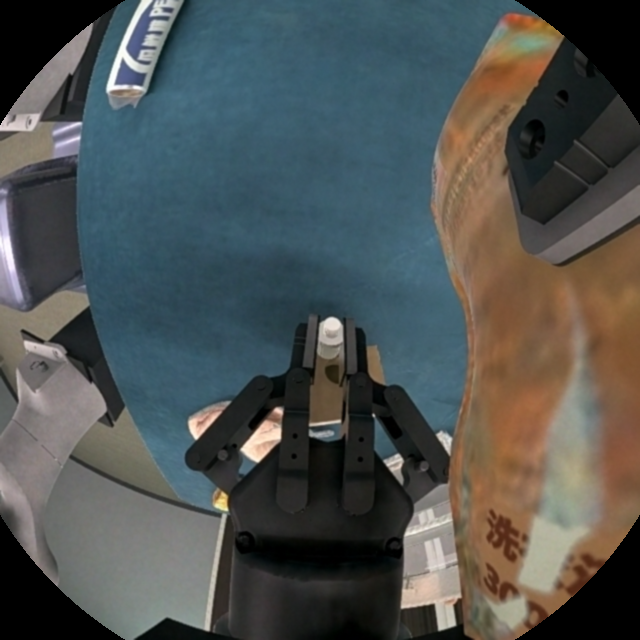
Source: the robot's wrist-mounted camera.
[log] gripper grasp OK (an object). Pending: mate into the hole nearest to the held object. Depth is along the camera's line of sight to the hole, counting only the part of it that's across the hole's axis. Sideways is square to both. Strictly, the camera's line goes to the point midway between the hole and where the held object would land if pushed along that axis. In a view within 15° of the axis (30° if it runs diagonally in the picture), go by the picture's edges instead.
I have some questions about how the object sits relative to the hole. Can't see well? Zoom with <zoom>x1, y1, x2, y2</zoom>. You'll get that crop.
<zoom>260, 290, 370, 400</zoom>
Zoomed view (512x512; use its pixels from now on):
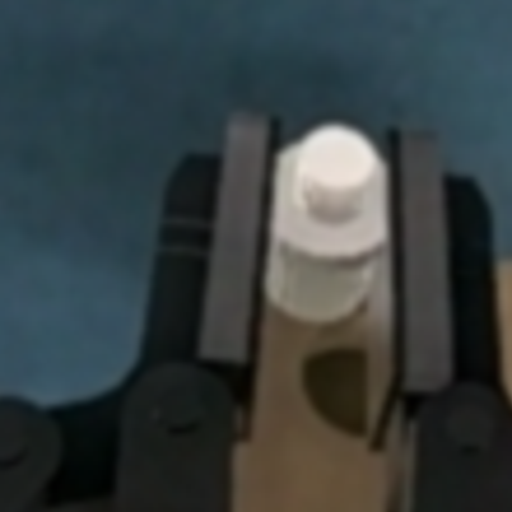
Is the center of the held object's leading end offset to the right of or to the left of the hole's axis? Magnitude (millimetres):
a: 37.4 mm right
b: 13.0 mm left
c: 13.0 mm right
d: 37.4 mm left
b
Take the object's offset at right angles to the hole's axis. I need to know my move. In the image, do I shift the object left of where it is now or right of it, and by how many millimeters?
Right of it, 13.0 mm
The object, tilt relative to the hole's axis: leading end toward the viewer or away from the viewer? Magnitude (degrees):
Toward, 7°
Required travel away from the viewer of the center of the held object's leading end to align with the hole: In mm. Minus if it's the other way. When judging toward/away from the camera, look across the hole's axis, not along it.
-2.8
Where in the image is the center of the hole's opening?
(366, 374)
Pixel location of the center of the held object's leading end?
(315, 277)
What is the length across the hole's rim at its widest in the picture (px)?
131 px
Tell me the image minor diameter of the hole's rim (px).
123 px
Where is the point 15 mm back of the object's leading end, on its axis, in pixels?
(326, 217)
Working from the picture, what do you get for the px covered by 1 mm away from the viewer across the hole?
6.3
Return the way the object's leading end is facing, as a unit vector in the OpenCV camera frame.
[-0.07, 0.61, 0.79]
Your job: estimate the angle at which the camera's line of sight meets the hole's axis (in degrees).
20°
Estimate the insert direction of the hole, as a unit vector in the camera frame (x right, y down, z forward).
[-0.13, 0.46, 0.88]
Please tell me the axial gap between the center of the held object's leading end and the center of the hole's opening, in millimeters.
16.8 mm
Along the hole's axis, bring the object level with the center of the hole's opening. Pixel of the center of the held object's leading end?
(298, 317)
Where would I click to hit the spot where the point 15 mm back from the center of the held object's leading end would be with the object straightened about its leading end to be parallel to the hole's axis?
(334, 235)
